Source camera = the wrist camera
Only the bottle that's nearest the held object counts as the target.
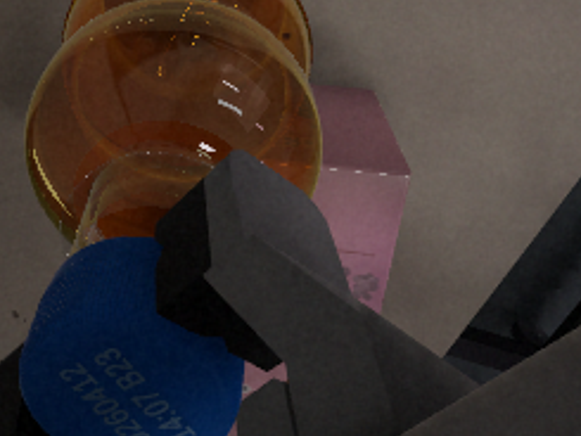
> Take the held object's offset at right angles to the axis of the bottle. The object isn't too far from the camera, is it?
Yes, it is.
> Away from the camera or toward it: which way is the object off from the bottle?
away
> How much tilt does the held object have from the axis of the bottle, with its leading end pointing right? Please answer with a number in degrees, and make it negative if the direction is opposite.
3
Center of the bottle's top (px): (156, 252)
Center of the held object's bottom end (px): (145, 315)
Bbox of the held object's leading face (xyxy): [48, 232, 245, 388]
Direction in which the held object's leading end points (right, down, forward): [0.11, -0.39, 0.91]
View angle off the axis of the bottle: 39°
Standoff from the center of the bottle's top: 11.3 mm
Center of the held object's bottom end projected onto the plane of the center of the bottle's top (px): (153, 261)
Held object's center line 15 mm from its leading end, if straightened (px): (131, 407)
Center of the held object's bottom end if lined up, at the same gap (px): (149, 305)
